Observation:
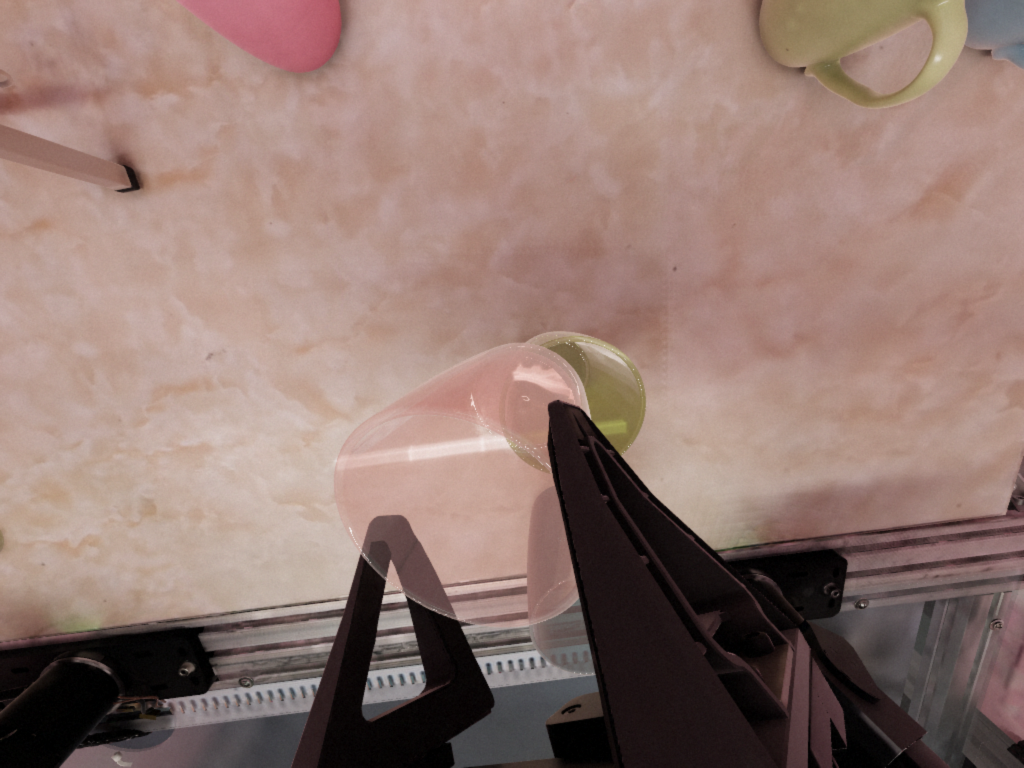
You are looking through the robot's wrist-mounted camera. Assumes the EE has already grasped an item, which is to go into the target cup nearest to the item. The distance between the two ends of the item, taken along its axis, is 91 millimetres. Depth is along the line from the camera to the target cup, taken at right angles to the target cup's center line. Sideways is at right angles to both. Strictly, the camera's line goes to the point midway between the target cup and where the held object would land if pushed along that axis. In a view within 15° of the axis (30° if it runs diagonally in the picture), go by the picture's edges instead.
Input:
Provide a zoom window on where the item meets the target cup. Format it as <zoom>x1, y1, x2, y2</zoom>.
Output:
<zoom>300, 170, 770, 640</zoom>
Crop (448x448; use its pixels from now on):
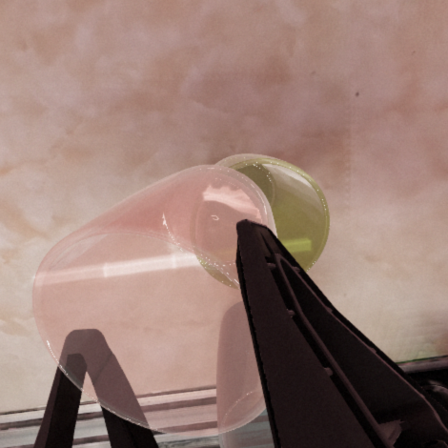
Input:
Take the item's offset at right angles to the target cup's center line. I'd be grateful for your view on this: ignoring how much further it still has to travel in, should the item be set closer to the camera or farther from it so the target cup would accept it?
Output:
farther
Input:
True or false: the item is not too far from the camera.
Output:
True
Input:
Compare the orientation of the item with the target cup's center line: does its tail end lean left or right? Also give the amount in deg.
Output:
left, 20.0°
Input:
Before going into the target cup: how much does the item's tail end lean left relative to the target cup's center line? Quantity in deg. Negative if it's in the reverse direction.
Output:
+20.0
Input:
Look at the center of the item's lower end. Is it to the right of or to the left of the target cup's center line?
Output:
left
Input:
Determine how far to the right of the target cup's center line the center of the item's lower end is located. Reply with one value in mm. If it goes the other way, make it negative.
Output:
-21
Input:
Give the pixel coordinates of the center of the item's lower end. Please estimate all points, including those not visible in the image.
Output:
(214, 218)
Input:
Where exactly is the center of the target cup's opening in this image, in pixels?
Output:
(260, 229)
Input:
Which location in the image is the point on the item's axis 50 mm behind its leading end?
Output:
(185, 271)
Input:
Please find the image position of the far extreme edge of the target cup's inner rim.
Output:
(282, 283)
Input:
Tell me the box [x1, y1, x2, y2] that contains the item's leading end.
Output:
[161, 163, 273, 267]
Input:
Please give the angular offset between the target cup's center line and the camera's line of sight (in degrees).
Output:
23.0°
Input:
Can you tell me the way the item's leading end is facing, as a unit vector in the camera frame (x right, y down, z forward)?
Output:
[0.27, -0.40, 0.88]
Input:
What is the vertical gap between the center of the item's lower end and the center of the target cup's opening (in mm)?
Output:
16 mm
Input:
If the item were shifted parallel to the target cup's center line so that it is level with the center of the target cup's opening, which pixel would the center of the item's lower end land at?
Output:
(212, 210)
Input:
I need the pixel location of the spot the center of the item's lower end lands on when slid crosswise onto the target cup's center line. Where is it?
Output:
(266, 239)
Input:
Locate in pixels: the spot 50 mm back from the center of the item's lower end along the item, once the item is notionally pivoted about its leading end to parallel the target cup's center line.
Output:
(224, 258)
